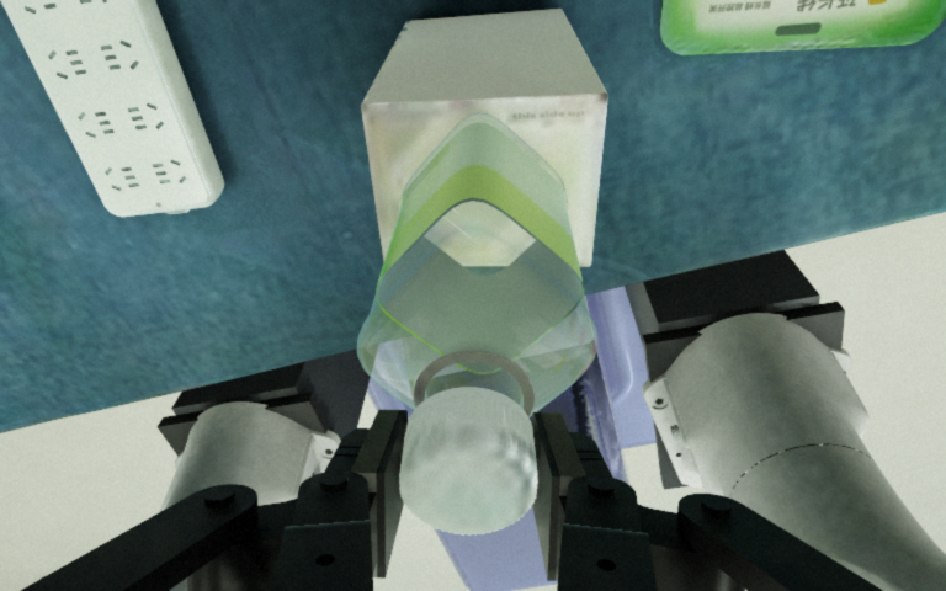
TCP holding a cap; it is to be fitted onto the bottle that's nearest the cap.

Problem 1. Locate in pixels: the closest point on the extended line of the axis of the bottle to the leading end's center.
(472, 431)
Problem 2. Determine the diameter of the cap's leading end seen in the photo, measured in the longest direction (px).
128
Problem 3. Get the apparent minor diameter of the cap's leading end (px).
96
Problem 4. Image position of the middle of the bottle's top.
(473, 400)
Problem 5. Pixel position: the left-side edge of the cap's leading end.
(405, 434)
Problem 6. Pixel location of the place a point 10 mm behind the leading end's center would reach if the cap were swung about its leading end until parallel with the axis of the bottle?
(468, 467)
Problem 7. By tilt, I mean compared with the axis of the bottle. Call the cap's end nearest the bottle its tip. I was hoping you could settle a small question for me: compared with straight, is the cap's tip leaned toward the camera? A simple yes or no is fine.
No
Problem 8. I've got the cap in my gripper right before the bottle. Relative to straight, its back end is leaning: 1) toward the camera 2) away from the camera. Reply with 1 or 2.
1
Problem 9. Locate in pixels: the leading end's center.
(469, 436)
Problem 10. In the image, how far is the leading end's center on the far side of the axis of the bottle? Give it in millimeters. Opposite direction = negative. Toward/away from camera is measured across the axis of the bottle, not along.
2
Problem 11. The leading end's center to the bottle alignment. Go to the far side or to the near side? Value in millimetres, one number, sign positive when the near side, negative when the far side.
2
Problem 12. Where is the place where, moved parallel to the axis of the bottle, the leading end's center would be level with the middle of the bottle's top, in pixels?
(471, 405)
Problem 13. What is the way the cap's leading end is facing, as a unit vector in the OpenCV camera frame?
[0.01, -0.50, 0.86]
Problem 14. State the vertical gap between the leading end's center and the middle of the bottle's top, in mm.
11
